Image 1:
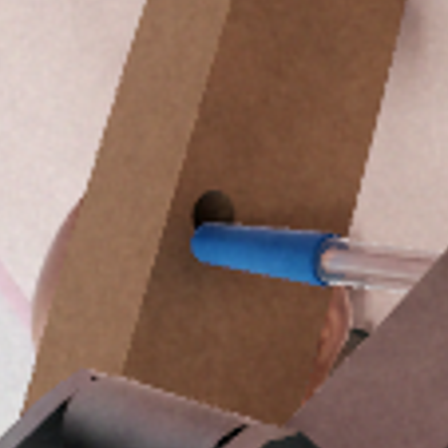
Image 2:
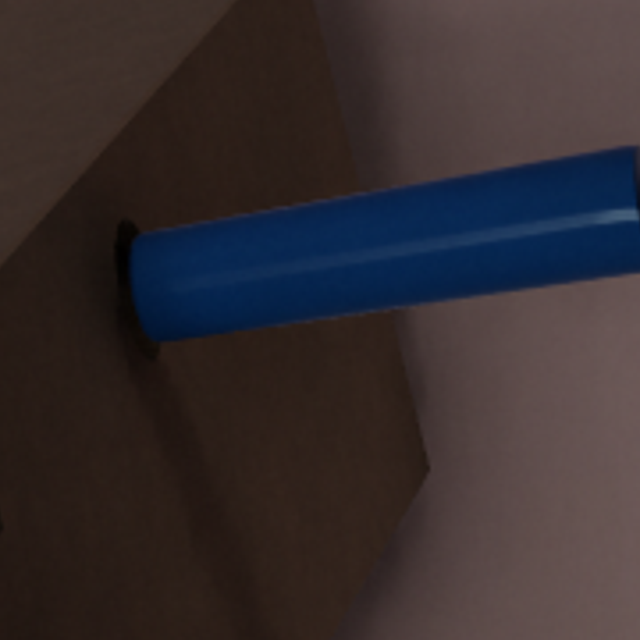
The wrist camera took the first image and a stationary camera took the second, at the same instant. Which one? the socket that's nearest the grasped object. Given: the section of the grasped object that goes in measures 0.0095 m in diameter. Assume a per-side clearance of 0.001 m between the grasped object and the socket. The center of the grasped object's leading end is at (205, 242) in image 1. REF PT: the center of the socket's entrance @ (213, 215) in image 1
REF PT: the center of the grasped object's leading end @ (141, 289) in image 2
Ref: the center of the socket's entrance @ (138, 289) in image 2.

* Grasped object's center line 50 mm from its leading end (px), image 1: (365, 264)
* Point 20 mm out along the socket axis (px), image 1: (266, 220)
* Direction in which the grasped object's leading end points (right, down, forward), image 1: [-0.56, -0.04, 0.83]
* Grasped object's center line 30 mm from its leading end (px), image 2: (512, 228)
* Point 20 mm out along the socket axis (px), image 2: (379, 242)
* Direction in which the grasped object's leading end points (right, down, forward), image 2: [-0.96, 0.15, 0.22]
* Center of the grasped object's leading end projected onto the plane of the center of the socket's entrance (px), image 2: (116, 294)
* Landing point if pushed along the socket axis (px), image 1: (200, 241)

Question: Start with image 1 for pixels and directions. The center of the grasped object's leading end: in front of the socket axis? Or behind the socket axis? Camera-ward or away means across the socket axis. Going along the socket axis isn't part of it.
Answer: In front

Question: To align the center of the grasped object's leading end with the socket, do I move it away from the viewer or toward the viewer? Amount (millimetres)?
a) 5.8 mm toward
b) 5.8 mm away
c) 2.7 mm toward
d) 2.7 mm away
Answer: d

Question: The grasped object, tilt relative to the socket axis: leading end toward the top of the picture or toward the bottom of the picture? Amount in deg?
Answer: 0 deg

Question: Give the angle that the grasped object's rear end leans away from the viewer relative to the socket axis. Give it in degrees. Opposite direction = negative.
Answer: 2

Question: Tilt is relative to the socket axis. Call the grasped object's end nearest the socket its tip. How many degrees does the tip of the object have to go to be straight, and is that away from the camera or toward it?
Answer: 2°, away from the camera

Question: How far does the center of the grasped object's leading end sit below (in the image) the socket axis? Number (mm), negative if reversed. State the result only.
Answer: 6.1
